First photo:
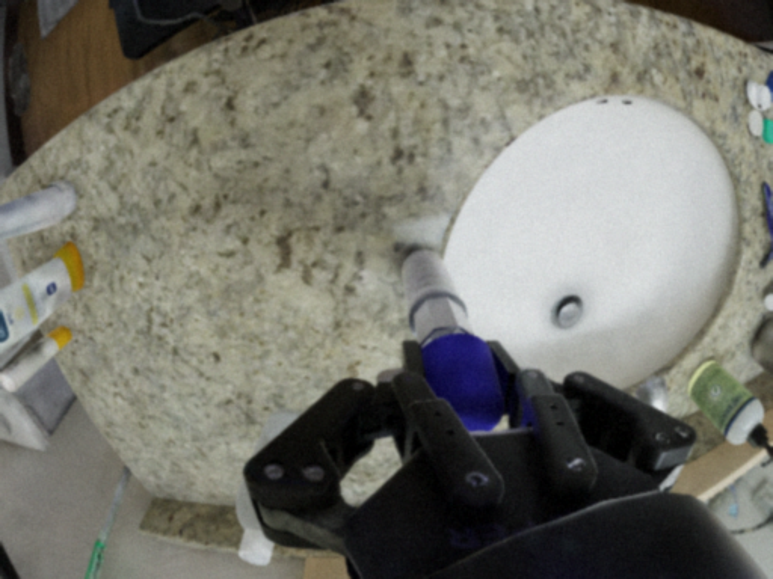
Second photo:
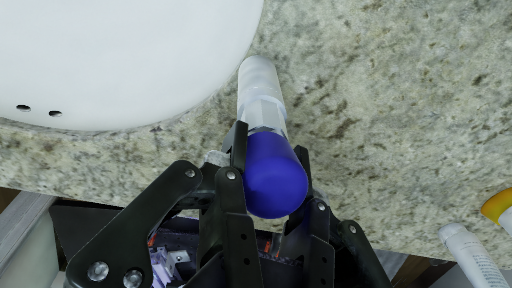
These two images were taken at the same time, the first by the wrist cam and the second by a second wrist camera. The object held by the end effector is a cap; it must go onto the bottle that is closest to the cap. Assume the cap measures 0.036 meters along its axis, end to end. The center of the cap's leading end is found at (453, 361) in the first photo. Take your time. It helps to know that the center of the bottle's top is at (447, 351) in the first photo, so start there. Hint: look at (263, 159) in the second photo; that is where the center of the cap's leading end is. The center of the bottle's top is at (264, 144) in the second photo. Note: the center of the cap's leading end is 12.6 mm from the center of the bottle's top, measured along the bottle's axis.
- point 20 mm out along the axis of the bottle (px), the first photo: (455, 374)
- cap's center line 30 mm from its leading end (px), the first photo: (462, 414)
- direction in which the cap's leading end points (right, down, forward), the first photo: [0.01, -0.58, 0.81]
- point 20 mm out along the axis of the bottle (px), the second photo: (266, 165)
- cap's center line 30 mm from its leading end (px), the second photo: (273, 188)
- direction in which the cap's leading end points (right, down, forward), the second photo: [-0.15, -0.42, 0.89]
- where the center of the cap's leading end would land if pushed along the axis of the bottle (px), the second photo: (262, 147)
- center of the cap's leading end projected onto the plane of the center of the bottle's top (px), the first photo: (449, 347)
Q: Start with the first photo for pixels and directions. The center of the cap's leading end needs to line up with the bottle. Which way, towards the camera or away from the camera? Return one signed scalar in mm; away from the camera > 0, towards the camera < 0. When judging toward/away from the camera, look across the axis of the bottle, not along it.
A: 2
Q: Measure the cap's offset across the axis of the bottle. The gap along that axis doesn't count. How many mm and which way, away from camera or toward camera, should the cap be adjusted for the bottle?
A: 2 mm away from the camera.
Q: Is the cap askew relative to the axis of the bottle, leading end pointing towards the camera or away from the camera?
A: towards
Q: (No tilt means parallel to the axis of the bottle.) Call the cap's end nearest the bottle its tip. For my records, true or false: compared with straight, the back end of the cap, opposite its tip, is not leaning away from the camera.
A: False
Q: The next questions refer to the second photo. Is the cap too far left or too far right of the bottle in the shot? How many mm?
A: Left, 2 mm
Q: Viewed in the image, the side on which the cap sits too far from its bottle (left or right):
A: Left
